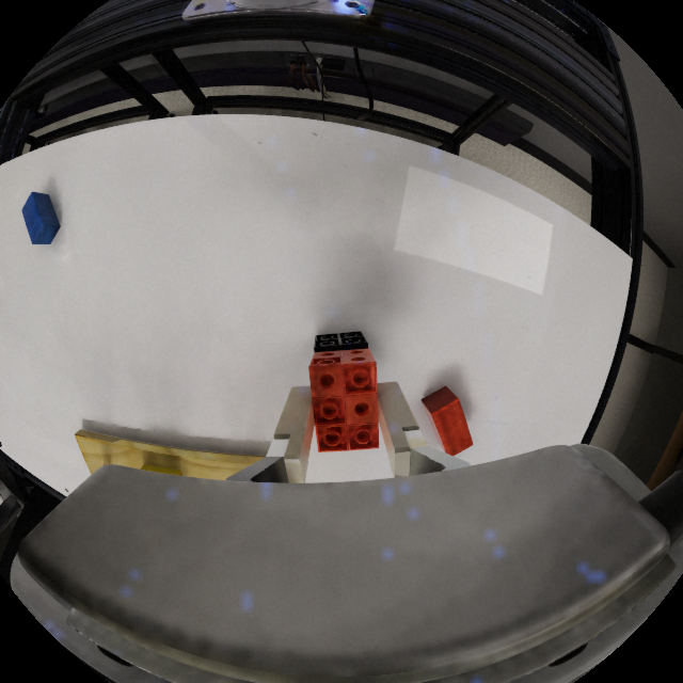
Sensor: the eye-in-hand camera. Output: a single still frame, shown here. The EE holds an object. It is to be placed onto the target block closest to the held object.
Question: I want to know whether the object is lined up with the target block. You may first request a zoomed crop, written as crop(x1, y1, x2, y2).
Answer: crop(250, 300, 420, 470)
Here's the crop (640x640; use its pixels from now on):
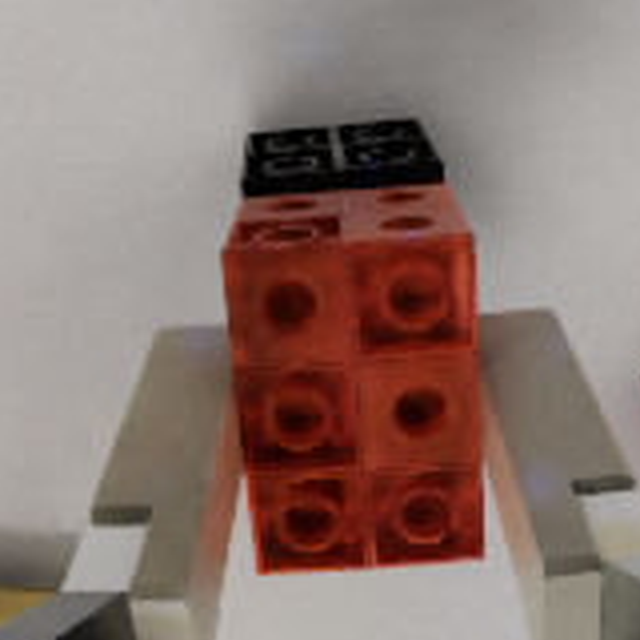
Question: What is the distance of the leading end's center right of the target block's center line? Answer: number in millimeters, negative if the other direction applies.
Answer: -0.6
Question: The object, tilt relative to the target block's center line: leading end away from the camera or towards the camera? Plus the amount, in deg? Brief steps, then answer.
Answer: If it were straight, the object would be seen about 24° from end-on
It's seen about 20° from end-on
Its rear end leans 24 - 20 = 4° towards the camera, so its leading end points away from the camera
Answer: 4° away
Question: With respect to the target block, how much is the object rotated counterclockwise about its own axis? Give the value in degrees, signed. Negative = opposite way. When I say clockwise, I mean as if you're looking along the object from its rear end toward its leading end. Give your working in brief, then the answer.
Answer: Across its leading end, its midline runs from [256, 342] to [456, 328]
Matched to the target block, that would run from [256, 344] to [456, 327]
So it's rolled about 1° clockwise
Answer: -1
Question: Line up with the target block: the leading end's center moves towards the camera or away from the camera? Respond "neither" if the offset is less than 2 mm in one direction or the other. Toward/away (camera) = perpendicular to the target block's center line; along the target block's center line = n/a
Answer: towards
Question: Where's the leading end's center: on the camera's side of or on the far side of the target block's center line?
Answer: far side
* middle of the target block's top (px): [354, 310]
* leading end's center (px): [356, 336]
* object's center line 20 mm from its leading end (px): [358, 374]
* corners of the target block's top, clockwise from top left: [238, 178], [445, 157], [459, 428], [270, 448]
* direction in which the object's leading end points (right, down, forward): [-0.01, -0.17, 0.98]
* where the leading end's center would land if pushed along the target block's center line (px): [354, 325]
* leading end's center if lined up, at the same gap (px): [356, 320]
